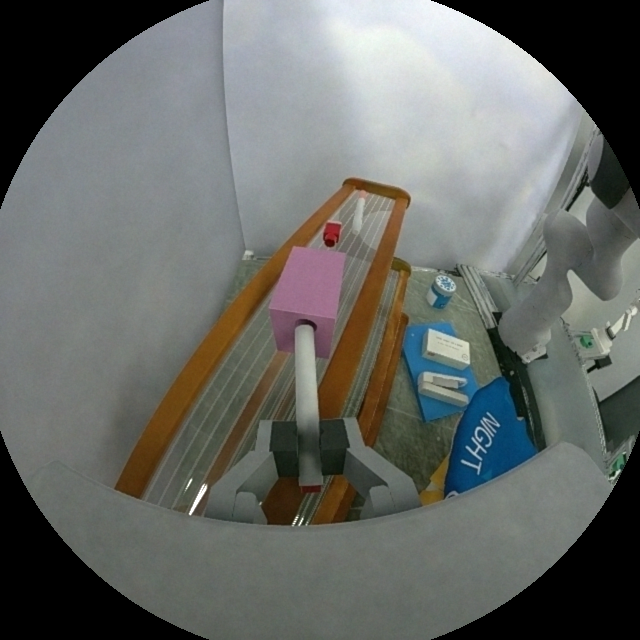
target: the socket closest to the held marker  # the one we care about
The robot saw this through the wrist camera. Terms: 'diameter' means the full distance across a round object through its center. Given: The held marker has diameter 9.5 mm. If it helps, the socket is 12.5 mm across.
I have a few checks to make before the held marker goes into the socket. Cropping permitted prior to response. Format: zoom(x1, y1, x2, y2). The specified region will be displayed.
zoom(240, 300, 340, 400)
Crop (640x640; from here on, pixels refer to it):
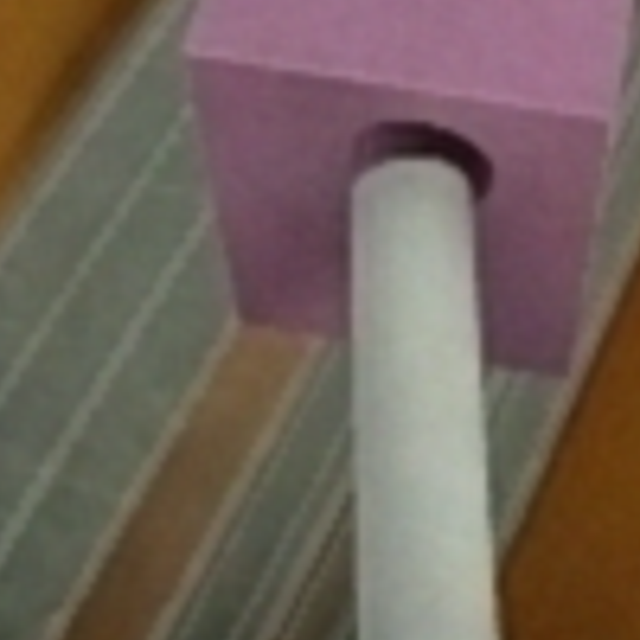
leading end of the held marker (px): (411, 194)
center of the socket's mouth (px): (421, 166)
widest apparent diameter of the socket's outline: 151 px
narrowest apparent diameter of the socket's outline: 85 px
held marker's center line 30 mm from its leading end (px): (423, 531)
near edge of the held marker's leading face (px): (419, 159)
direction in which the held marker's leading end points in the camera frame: [-0.06, -0.78, 0.62]
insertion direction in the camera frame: [0.16, -0.79, 0.60]
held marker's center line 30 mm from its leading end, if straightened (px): (330, 529)
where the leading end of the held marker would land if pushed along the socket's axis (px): (418, 166)

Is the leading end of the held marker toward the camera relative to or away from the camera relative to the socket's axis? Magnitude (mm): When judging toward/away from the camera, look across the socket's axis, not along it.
away, 0.1 mm

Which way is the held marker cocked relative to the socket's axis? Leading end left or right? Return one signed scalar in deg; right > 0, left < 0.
-12

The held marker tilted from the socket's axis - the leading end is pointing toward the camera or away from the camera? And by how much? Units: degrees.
away, 4°
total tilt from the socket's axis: 13°
